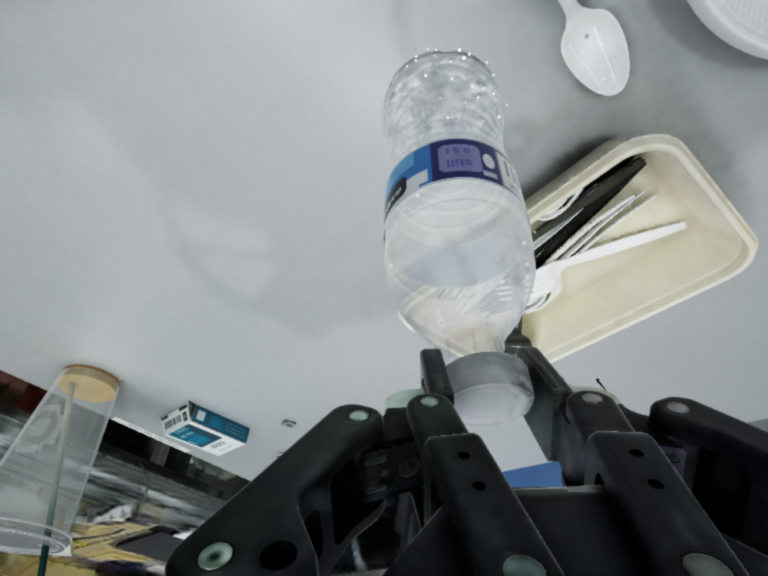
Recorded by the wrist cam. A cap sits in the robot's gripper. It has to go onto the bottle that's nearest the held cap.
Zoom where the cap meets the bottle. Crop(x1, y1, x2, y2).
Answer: crop(410, 300, 580, 470)
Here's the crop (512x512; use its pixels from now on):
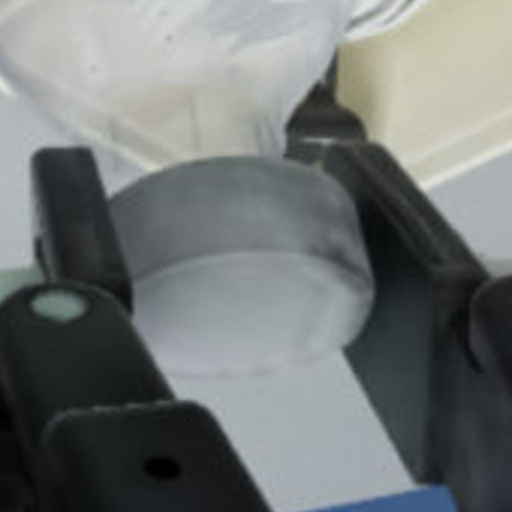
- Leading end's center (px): (218, 224)
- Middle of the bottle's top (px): (184, 214)
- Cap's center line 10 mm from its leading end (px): (233, 306)
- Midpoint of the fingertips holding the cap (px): (203, 220)
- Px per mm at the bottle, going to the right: 9.0
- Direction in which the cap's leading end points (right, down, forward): [-0.02, -0.75, 0.66]
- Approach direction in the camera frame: [0.02, -0.74, 0.67]
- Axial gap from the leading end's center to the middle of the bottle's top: 2 mm
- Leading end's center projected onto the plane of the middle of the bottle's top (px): (217, 211)
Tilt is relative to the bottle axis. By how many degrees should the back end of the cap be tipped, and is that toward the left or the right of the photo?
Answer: 2.0°, toward the left.
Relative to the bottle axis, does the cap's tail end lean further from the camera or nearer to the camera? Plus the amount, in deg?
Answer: Further, 1.2°
